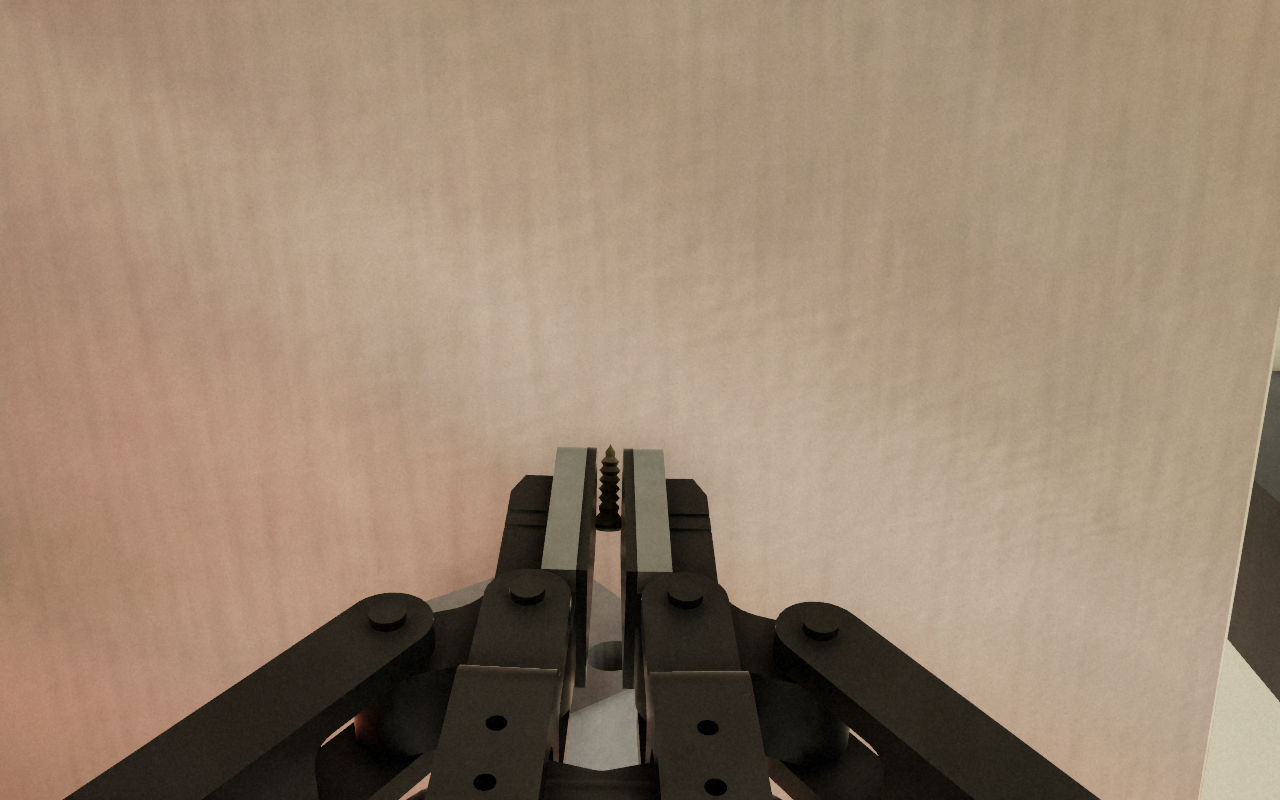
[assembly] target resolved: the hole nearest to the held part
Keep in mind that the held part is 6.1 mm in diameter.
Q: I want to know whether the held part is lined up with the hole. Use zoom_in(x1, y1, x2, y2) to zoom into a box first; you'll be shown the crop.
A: zoom_in(360, 430, 710, 780)
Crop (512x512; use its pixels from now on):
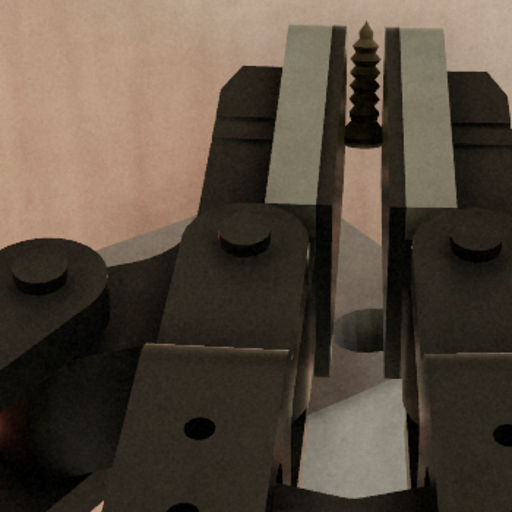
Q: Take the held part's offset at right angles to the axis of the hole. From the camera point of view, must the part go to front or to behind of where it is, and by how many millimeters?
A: To front, 2.0 mm
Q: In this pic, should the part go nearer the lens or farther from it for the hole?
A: Nearer
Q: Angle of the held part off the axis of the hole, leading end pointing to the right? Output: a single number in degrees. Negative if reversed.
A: -4
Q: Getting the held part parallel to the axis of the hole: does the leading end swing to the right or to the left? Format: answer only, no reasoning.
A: right
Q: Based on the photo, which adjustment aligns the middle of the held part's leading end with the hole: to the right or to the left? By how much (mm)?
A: 0.3 mm left
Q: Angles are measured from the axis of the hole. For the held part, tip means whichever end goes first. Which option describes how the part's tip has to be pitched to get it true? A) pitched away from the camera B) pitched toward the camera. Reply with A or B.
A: A
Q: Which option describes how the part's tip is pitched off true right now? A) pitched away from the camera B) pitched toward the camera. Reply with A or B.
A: B
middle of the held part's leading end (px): [363, 145]
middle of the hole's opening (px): [369, 330]
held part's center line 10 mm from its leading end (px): [365, 62]
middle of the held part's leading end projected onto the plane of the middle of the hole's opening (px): [372, 321]
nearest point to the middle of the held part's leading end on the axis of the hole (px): [360, 153]
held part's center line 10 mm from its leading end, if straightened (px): [359, 69]
